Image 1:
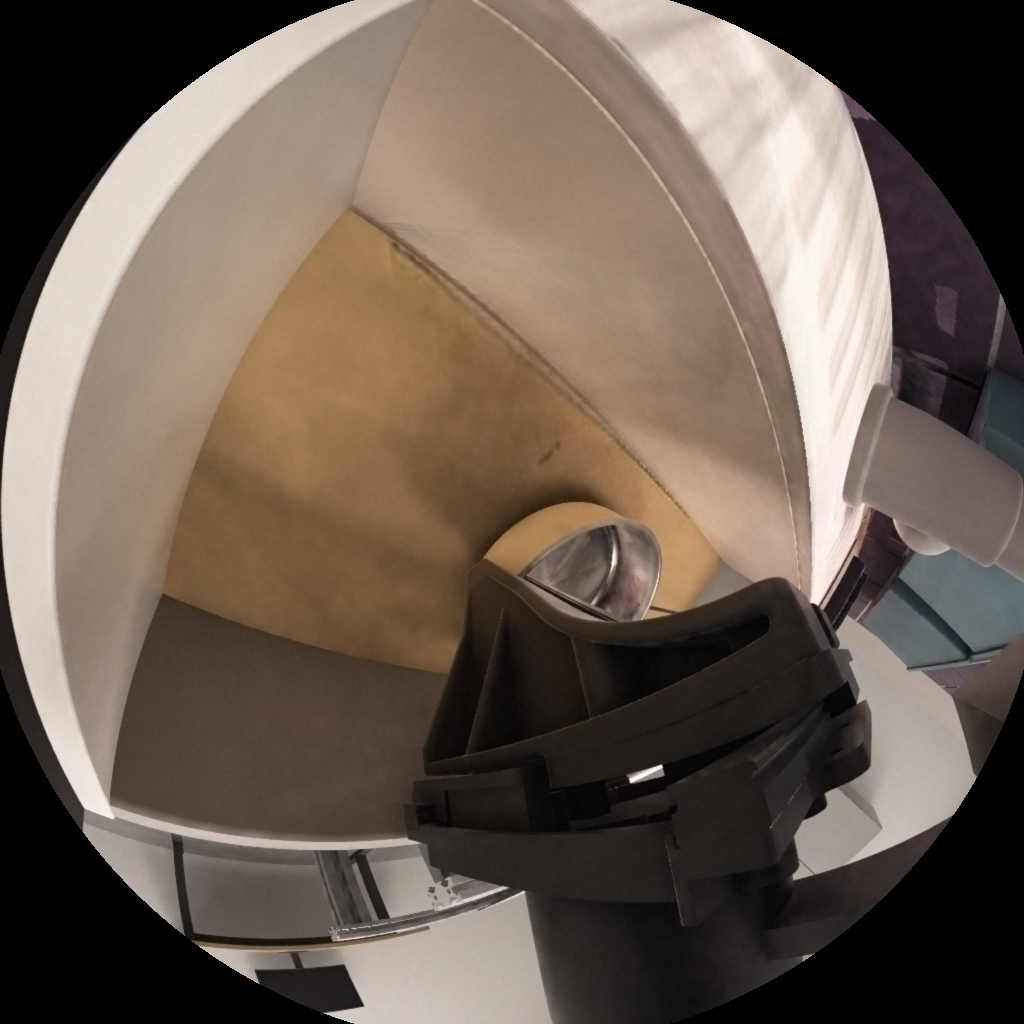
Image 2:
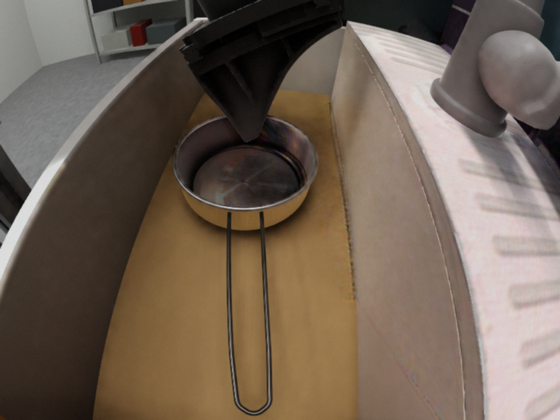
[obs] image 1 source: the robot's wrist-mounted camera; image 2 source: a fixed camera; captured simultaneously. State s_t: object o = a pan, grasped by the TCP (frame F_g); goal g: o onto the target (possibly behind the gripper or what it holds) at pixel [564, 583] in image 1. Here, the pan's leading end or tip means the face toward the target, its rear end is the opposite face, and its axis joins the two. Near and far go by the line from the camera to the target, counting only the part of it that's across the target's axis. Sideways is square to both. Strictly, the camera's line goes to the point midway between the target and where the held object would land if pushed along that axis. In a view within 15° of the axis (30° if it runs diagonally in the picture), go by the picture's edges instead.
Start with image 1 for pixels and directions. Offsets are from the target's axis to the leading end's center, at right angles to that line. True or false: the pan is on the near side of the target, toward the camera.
True
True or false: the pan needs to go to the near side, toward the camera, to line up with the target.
False
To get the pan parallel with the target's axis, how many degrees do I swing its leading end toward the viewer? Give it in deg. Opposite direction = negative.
1
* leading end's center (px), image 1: (546, 583)
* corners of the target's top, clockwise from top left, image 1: (347, 206), (725, 560), (624, 689), (161, 596)
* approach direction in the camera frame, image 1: [-0.46, -0.43, 0.78]
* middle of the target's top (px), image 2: (246, 200)
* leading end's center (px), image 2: (245, 182)
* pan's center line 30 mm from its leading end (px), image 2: (245, 152)
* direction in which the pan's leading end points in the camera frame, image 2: [-0.10, 0.60, 0.79]
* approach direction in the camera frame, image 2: [-0.07, 0.60, 0.80]
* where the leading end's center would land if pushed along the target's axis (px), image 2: (245, 184)
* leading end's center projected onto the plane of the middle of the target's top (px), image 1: (544, 580)
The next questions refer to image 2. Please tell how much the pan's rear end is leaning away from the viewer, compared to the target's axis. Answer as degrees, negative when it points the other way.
0
